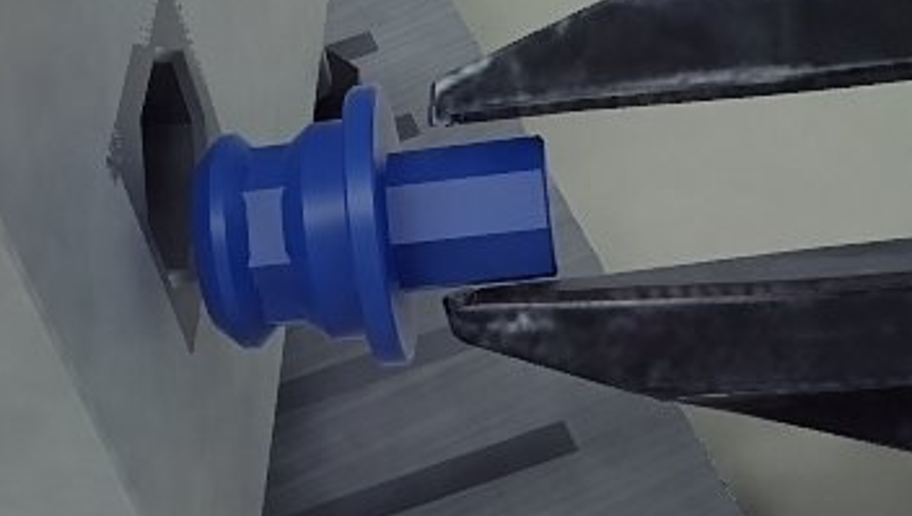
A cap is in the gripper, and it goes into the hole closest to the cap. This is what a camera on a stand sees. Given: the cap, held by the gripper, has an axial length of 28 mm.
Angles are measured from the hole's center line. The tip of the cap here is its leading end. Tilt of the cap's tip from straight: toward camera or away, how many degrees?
Toward, 2°
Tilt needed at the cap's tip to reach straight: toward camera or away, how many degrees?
Away, 2°
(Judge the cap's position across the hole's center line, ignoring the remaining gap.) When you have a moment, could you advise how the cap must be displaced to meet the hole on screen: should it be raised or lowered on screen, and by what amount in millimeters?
Raised, 6.9 mm
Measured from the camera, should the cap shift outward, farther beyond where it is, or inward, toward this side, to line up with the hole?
Outward
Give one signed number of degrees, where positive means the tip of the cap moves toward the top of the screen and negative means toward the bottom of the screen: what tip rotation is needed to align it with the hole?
3
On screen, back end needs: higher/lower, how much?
Lower, 3°
